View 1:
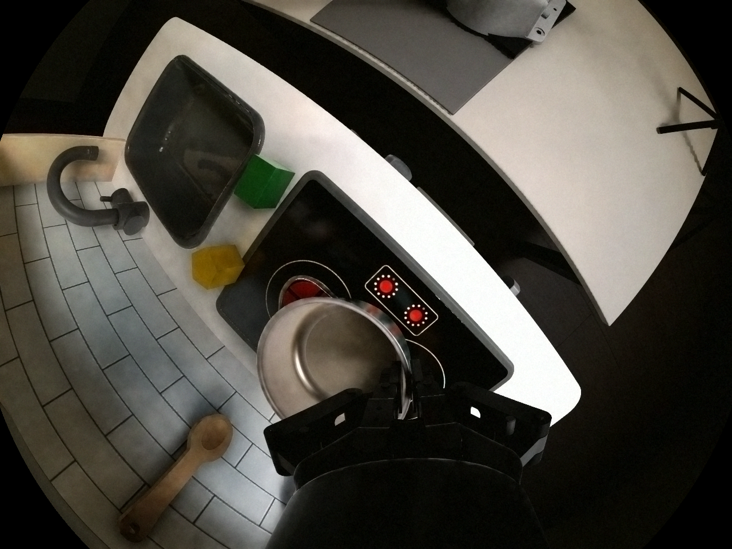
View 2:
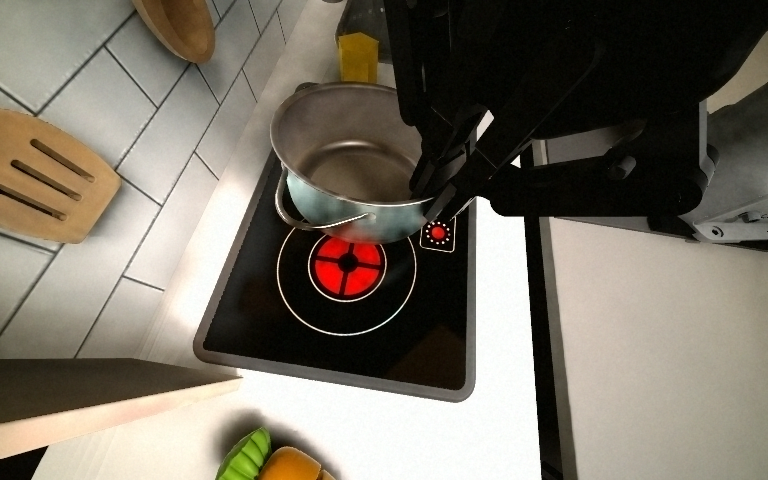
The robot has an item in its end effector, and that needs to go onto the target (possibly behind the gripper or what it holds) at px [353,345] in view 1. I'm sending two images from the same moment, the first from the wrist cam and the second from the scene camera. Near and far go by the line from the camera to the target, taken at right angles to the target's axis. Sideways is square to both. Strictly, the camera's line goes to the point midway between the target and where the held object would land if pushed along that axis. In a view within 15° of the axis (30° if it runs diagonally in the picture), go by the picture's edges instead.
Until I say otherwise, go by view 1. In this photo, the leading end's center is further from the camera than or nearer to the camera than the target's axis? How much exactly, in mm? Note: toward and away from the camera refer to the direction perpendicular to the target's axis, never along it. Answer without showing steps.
1 mm further
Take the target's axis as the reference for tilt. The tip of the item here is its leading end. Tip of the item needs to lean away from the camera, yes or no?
No
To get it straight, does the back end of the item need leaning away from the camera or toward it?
Away from the camera
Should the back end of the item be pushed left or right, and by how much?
Right, 9°
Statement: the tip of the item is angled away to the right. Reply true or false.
true
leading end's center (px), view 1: [348, 358]
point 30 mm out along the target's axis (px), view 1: [345, 361]
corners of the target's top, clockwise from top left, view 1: [311, 175], [510, 373], [384, 453], [218, 307]
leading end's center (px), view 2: [364, 190]
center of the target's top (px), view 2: [365, 203]
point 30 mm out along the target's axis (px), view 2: [365, 182]
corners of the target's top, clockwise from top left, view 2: [303, 85], [470, 110], [465, 392], [199, 350]
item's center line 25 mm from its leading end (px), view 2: [368, 166]
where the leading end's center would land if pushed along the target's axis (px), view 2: [364, 204]
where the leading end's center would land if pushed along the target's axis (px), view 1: [354, 347]
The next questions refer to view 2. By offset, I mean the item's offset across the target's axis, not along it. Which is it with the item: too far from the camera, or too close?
Too close to the camera, 2 mm.
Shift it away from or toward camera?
Away
